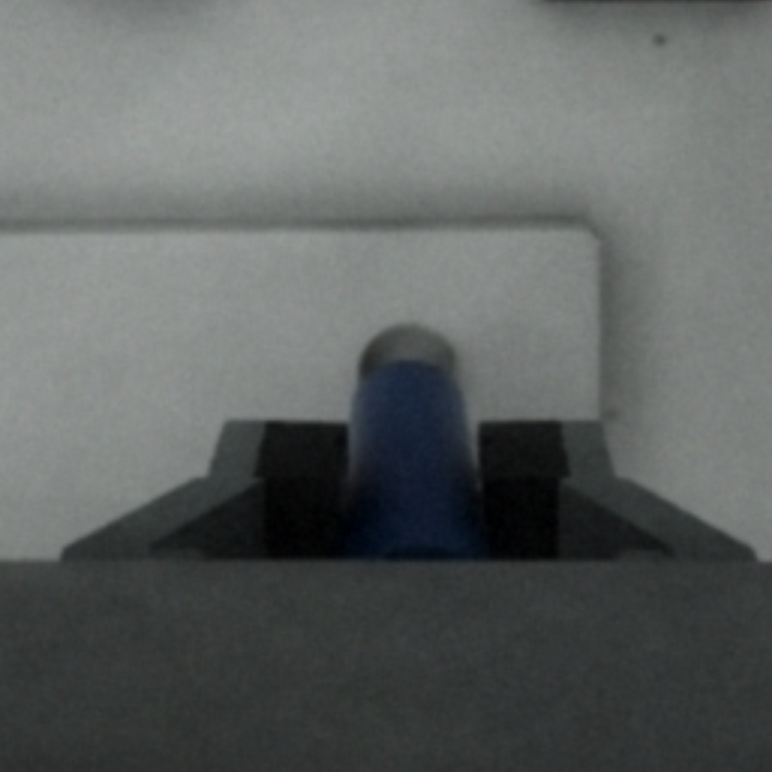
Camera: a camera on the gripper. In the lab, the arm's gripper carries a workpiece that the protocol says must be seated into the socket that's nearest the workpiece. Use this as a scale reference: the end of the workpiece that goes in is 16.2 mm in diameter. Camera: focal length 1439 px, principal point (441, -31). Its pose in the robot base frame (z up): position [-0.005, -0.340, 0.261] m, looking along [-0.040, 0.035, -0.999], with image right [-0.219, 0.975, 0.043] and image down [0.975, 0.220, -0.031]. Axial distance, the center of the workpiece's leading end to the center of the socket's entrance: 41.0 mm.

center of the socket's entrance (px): (408, 375)
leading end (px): (408, 415)
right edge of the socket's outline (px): (460, 375)
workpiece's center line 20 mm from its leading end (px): (411, 484)
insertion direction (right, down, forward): [-0.04, 0.03, 1.00]
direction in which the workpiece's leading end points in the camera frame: [-0.04, -0.12, 0.99]
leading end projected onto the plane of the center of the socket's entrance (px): (403, 346)
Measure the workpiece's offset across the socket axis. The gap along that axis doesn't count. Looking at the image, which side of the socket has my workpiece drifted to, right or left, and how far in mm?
Left, 0.9 mm
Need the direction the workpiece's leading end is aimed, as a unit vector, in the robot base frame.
[-0.15, -0.03, -0.99]
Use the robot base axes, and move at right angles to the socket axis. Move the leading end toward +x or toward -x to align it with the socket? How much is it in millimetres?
4.5 mm +x
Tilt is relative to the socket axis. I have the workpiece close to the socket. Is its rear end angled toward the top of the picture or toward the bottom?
Bottom
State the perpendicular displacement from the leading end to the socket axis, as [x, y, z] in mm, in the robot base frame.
[4.5, 1.9, 0.0]
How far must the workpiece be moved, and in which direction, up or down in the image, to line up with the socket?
4.8 mm down
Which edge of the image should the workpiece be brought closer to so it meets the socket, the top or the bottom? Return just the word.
bottom
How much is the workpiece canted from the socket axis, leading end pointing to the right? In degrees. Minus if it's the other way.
0
